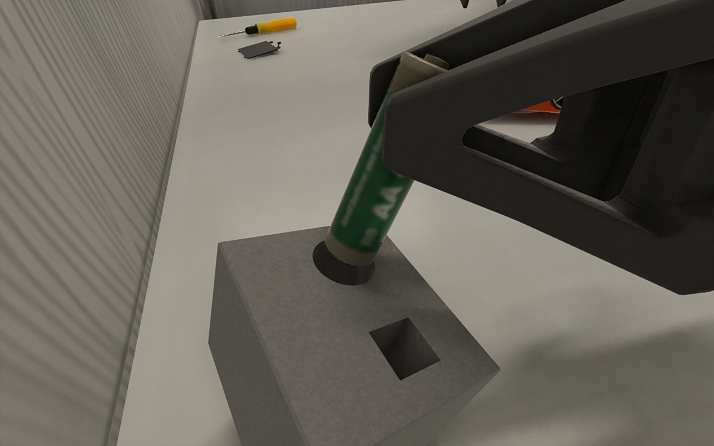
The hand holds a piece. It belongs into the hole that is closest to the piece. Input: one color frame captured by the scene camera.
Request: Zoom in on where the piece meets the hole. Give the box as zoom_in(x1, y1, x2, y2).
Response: zoom_in(240, 140, 410, 310)
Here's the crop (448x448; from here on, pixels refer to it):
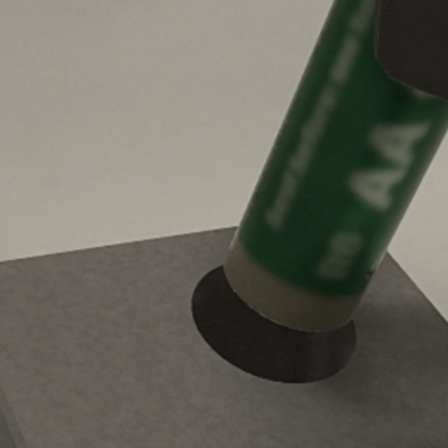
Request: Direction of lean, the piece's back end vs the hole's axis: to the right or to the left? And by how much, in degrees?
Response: 3 degrees right
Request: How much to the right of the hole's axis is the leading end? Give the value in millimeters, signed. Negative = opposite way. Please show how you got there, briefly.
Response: Leading end at [286, 291], hole at [275, 317]
Gap along the axis ≈ 3.7 mm
Pushed straight in, it lands at [276, 317]
Its miss has a component of 1.2 px to the right
Scale that way ≈ 9.71 px/mm
Offset = 1.2 / 9.71 = 0.1 mm
Answer: 0.1
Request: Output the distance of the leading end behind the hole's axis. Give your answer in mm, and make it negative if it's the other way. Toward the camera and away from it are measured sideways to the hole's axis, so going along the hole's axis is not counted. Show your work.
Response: Leading end at [286, 291], hole at [275, 317]
Gap along the axis ≈ 3.7 mm
Pushed straight in, it lands at [276, 317]
Its miss has a component of 0.8 px away from the viewer
Scale that way ≈ 6.46 px/mm
Offset = 0.8 / 6.46 = 0.1 mm
Answer: 0.1
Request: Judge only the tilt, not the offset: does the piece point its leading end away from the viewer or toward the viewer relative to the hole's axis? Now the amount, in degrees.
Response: 9 degrees toward
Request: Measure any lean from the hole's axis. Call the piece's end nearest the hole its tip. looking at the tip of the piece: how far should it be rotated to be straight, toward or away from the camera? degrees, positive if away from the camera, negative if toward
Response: +9°
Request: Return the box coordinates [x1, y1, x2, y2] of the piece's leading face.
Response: [221, 250, 350, 338]
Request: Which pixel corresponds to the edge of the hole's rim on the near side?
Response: [252, 375]
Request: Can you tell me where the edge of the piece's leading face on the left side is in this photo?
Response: [222, 263]
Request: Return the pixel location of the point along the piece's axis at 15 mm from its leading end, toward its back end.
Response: [344, 167]
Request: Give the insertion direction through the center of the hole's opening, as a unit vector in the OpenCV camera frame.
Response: [-0.29, 0.76, 0.58]
